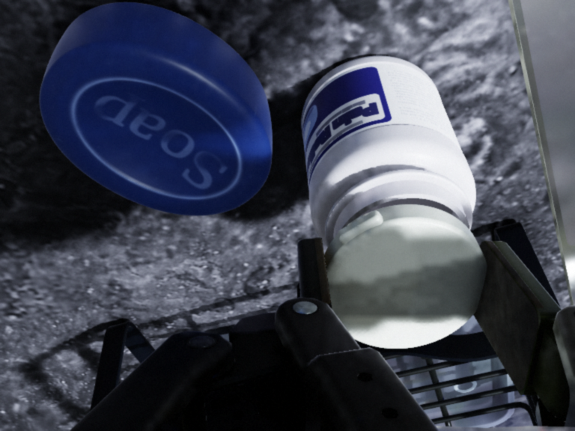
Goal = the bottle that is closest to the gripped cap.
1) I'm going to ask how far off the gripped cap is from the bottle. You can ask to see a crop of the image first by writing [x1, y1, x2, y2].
[270, 140, 520, 390]
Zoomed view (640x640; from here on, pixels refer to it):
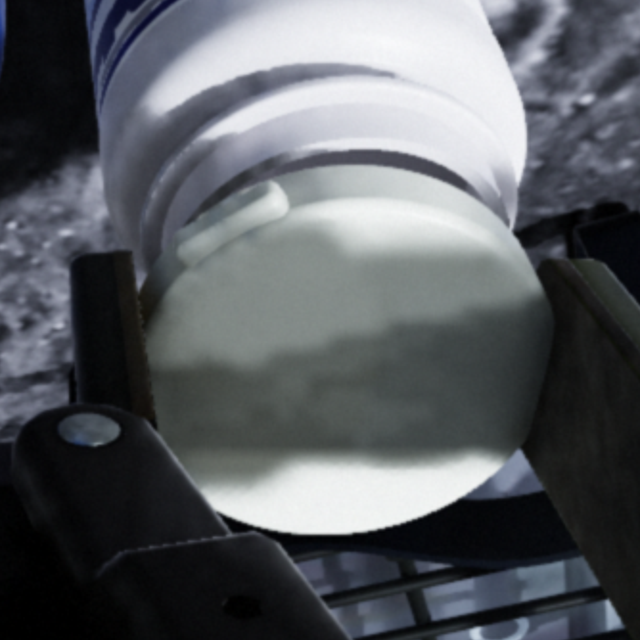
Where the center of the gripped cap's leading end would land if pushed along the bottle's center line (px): [320, 287]
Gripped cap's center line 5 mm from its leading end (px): [339, 367]
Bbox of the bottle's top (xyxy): [165, 137, 511, 381]
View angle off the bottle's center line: 47°
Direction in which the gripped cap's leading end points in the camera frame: [-0.01, -0.54, 0.84]
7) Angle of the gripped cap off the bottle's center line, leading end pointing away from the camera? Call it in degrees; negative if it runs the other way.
10
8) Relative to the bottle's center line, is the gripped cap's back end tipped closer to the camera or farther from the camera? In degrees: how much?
10° closer
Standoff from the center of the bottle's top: 7.3 mm
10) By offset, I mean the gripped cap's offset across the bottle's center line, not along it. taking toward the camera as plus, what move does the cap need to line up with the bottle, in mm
+2.3 mm
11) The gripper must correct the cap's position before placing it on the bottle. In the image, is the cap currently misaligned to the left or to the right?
To the left
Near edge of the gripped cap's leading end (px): [288, 170]
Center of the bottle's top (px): [337, 268]
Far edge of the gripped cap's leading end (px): [370, 483]
